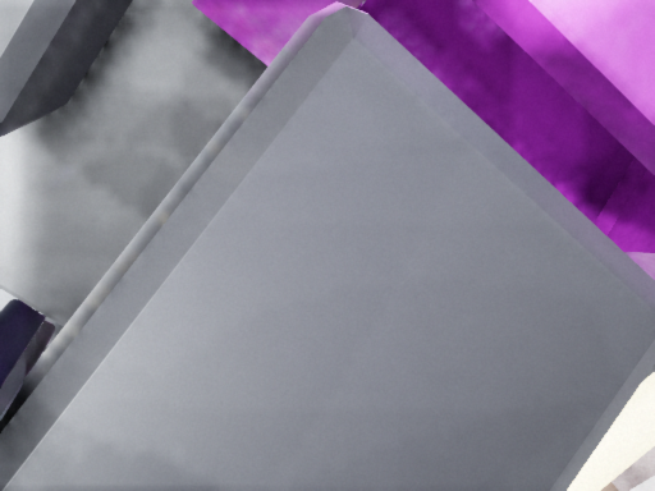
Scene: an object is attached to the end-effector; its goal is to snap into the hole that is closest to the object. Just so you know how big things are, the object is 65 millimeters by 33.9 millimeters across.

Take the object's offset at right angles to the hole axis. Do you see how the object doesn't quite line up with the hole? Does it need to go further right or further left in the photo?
It needs to go further right.
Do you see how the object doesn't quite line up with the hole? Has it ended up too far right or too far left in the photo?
It's ended up too far left.
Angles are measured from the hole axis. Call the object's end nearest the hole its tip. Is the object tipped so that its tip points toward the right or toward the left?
Its tip points toward the right.
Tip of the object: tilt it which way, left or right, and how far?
3° to the left
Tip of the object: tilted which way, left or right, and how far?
3° to the right
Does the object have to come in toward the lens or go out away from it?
out
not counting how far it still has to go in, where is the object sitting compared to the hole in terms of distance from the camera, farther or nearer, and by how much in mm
nearer, 7.9 mm
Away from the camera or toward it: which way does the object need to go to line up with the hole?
away
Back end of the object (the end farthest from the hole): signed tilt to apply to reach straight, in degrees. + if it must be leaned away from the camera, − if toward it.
-4°
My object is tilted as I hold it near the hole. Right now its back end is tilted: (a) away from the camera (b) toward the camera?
a
